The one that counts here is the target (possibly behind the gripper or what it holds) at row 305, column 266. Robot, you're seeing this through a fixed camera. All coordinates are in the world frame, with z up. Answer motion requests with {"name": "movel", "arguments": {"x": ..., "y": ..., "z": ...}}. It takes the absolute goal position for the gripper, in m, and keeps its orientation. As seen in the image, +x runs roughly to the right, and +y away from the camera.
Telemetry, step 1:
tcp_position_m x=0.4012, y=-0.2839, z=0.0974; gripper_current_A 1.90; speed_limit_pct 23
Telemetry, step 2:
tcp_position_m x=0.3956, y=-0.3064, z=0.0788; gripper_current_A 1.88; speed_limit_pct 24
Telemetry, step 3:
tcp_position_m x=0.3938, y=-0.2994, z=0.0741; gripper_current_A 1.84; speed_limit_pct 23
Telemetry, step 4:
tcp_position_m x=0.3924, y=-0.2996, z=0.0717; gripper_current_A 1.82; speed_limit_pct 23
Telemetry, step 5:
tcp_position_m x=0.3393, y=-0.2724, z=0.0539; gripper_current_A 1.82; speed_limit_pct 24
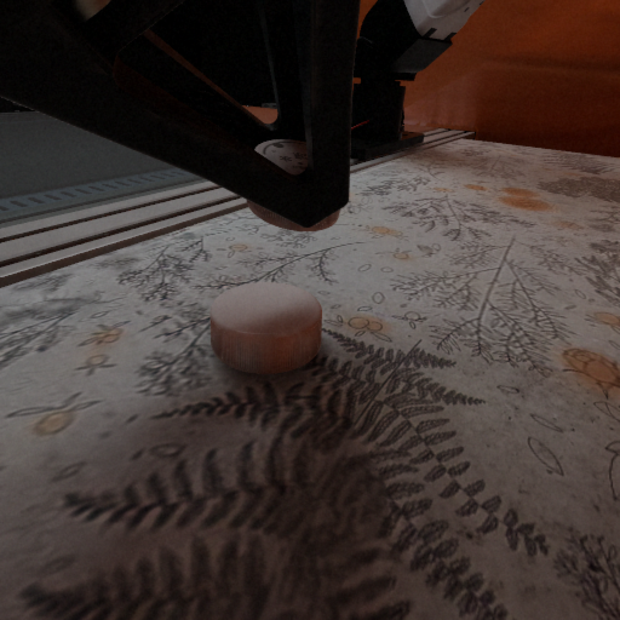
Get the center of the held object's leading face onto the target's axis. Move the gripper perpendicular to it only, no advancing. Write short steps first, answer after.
Now at x=0.3393, y=-0.2724, z=0.0539
Move by x=-0.0084, y=-0.0028, z=0.0000
x: 0.3393 - 0.0084 = 0.3309
y: -0.2724 - 0.0028 = -0.2752
z: 0.0539 + 0.0000 = 0.0539
So: {"name": "movel", "arguments": {"x": 0.3309, "y": -0.2752, "z": 0.0539}}
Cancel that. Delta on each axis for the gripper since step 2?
x=-0.0563, y=0.0340, z=-0.0249
